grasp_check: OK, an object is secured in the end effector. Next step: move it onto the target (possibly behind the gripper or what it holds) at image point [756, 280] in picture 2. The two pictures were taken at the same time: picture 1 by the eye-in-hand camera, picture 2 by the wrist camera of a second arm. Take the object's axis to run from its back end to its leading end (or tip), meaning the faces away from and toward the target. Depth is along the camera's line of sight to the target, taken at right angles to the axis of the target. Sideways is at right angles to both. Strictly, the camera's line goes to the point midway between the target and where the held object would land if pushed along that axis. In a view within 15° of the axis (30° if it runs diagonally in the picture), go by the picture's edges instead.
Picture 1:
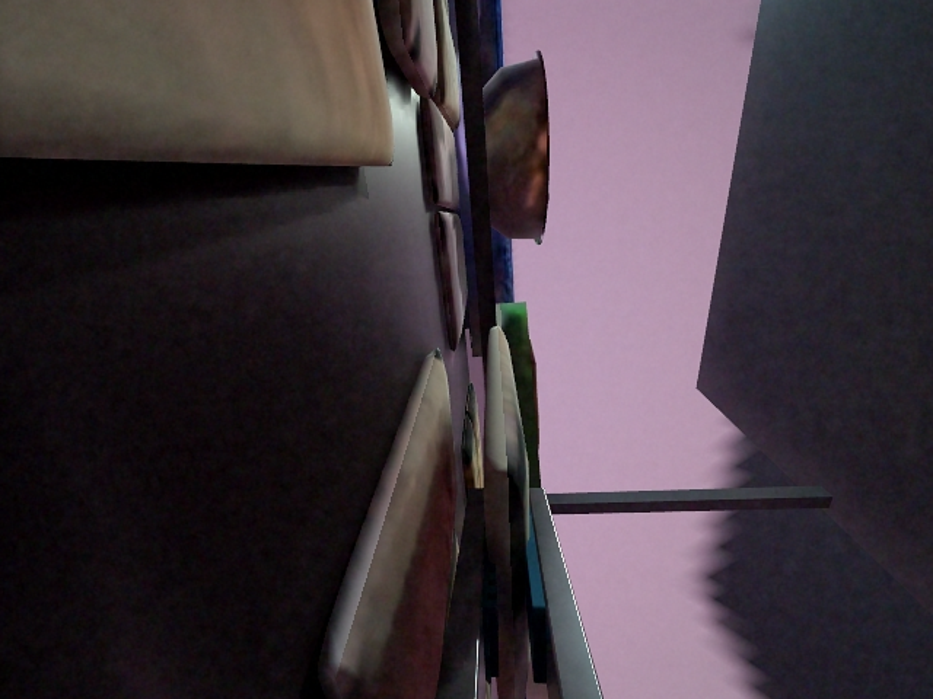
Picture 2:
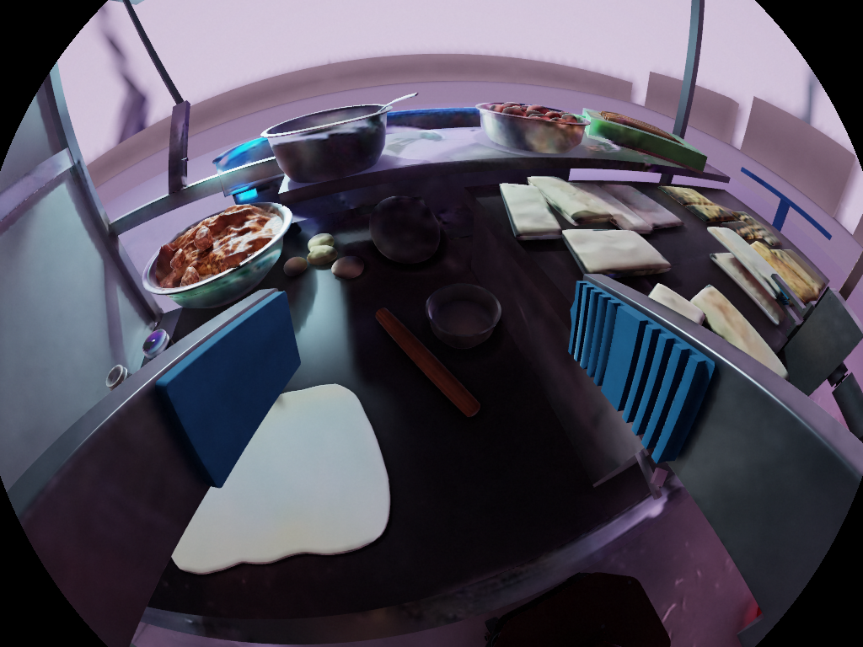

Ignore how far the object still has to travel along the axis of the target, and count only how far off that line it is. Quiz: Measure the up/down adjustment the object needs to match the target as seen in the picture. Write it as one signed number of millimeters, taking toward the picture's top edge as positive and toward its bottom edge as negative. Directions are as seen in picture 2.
-27.3 mm
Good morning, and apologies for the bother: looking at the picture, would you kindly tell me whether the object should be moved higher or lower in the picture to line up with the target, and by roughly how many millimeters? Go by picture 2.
Lower, by 27.3 mm
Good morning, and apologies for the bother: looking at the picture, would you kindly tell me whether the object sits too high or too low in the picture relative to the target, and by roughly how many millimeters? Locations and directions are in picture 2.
Too high, by 27.3 mm
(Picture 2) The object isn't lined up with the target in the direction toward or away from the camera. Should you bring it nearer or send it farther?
Farther
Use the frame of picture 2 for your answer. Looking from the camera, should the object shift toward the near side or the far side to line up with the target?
Far side
